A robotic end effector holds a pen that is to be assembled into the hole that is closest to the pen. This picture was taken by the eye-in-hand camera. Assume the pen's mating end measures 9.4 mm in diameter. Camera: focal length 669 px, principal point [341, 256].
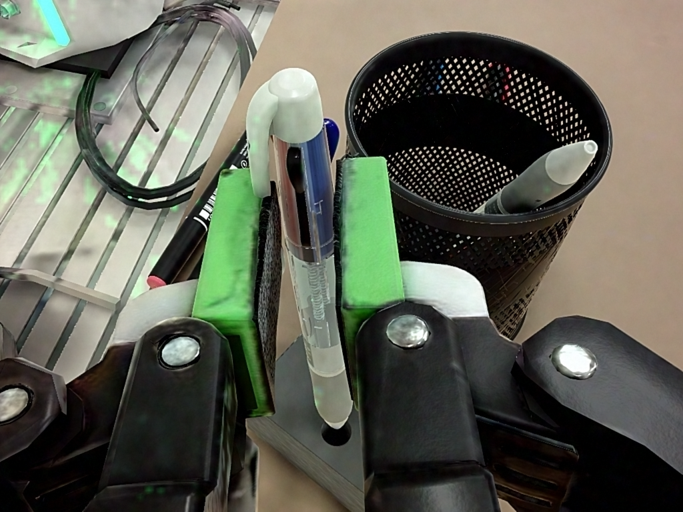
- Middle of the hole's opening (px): [336, 431]
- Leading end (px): [336, 424]
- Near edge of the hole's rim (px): [334, 446]
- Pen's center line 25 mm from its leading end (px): [333, 395]
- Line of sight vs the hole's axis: 20.4°
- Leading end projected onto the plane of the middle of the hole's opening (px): [336, 431]
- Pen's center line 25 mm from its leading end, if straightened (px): [340, 392]
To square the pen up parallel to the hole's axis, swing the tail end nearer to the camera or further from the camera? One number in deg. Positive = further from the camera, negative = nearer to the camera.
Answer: +2.6
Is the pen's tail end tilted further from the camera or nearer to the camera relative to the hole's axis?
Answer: Nearer
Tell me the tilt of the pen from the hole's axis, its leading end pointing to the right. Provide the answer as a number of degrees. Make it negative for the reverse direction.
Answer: +4.4
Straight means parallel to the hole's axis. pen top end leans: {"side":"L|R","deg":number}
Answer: {"side":"L","deg":4.4}
